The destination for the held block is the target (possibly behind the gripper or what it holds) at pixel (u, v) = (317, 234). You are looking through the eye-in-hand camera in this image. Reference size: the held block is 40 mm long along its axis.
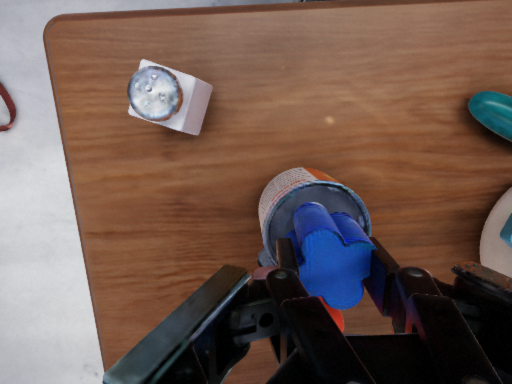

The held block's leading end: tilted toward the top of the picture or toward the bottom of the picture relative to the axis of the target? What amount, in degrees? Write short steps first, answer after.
Leading end at (318, 236)
30 mm back along its center line: (329, 260)
If it were straight, that would be at (333, 257)
The difference has a component of 3.3 px toward the bottom of the picture
At about 1.92 px/mm, that's 3.3 / 1.92 = 1.7 mm
Its back end leans asin(1.7 / 30) = 3° that way, so its leading end points toward the top of the picture
=> 3° up
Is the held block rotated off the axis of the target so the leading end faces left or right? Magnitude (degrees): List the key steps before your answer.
Leading end at (318, 236)
30 mm back along its center line: (329, 260)
If it were straight, that would be at (333, 257)
The difference has a component of 3.8 px left
At about 2.04 px/mm, that's 3.8 / 2.04 = 1.9 mm
Its back end leans asin(1.9 / 30) = 4° that way, so its leading end points right
=> 4° right
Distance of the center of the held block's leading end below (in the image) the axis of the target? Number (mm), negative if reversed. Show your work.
Leading end at (318, 236), target at (317, 234)
Gap along the axis ≈ 4.1 mm
Pushed straight in, it lands at (317, 233)
Its miss has a component of 0.6 px toward the top of the picture
Scale that way ≈ 1.62 px/mm
Offset = 0.6 / 1.62 = 0.4 mm
=> -0.4
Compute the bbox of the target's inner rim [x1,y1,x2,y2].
[268, 186, 365, 279]
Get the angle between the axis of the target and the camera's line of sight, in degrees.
23
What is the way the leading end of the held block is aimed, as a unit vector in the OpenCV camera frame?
[0.02, -0.27, 0.96]
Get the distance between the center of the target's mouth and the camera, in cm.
19.7 cm
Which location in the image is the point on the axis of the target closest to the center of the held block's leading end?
(319, 236)
